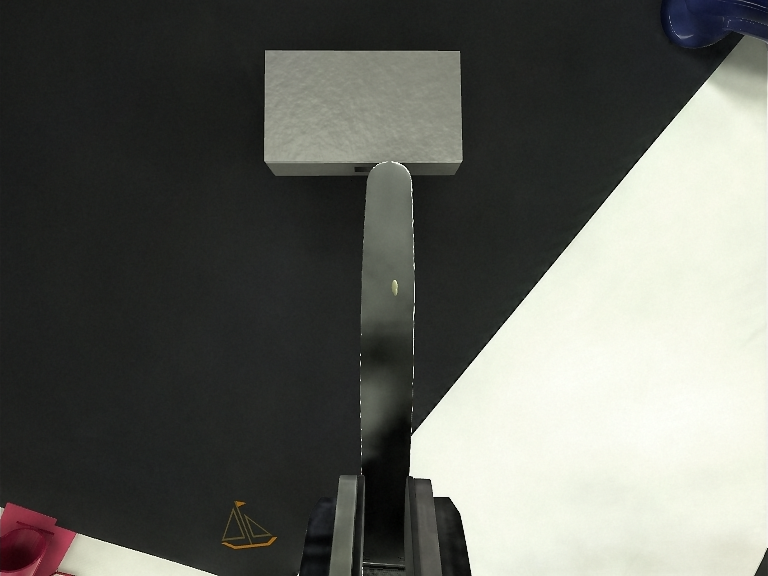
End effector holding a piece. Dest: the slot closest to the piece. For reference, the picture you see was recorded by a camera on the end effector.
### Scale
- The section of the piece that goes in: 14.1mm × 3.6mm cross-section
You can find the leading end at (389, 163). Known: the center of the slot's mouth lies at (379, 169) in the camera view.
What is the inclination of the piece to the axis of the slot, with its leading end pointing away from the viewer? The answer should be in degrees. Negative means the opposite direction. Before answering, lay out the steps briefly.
If it were straight, the piece would be seen about 69° from end-on
It's seen about 75° from end-on
Its rear end leans 75 - 69 = 6° away from the viewer, so its leading end points toward the viewer
Answer: -6
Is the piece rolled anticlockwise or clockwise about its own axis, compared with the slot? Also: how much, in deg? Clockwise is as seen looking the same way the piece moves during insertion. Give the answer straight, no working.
Anticlockwise, 6°
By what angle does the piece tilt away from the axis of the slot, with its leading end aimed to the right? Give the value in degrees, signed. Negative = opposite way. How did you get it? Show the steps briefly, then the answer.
Leading end at (389, 163)
50 mm back along its center line: (388, 343)
If it were straight, that would be at (391, 345)
The difference has a component of 3.3 px to the left
At about 3.64 px/mm, that's 3.3 / 3.64 = 0.9 mm
Its rear end leans asin(0.9 / 50) = 1° that way, so its leading end points to the right
Answer: 1
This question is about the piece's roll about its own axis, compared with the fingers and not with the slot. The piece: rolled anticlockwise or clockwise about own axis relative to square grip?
Anticlockwise
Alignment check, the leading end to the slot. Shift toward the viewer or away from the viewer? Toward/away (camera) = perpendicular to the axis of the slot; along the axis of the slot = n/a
Away
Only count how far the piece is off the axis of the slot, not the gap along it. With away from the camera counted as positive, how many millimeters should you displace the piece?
7.9 mm
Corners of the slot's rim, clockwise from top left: (353, 166), (405, 166), (404, 171), (354, 172)
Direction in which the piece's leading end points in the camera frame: [0.01, -1.00, -0.04]
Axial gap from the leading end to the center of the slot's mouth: 1.2 mm
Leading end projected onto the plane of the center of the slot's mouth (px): (389, 159)
